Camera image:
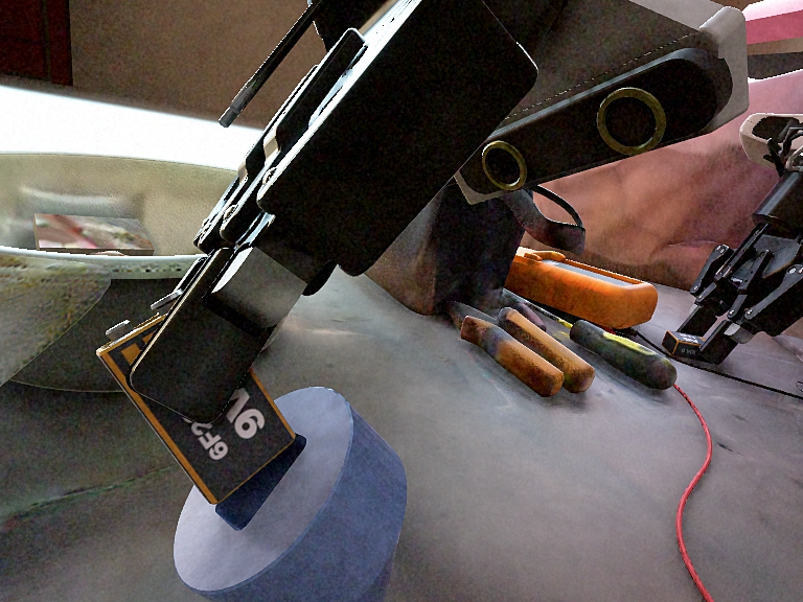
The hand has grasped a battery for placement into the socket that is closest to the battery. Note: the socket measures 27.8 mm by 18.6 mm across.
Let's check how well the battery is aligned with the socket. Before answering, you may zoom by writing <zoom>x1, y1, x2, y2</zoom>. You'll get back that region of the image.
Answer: <zoom>0, 192, 410, 602</zoom>
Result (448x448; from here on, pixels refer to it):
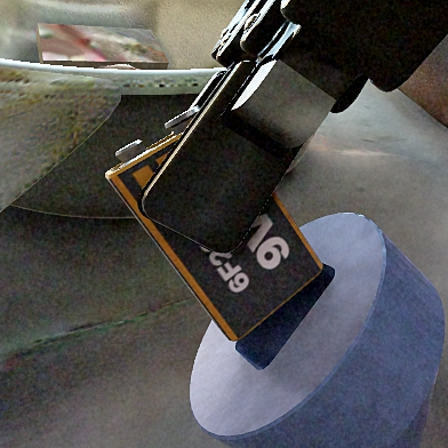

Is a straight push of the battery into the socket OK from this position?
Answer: Not yet. Tilt the battery's tail end 14° toward the bottom of the picture and 8° nearer to the camera, pivoting on its leading end. Roll it 3° anticlockwise, as seen from its tail end. Then guide it straight in.

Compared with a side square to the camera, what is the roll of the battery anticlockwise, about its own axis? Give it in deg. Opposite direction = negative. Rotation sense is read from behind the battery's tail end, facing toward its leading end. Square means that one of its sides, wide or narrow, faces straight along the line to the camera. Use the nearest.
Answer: +6

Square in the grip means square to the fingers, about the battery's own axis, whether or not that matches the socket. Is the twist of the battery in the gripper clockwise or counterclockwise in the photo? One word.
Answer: counterclockwise

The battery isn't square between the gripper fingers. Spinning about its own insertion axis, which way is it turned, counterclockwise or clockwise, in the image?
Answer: counterclockwise
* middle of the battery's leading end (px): [272, 297]
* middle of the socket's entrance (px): [285, 308]
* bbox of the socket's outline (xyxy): [231, 254, 339, 374]
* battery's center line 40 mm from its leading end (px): [176, 160]
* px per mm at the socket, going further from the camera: 2.1
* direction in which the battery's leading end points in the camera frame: [0.46, 0.85, 0.26]
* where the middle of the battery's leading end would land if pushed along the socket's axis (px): [286, 308]
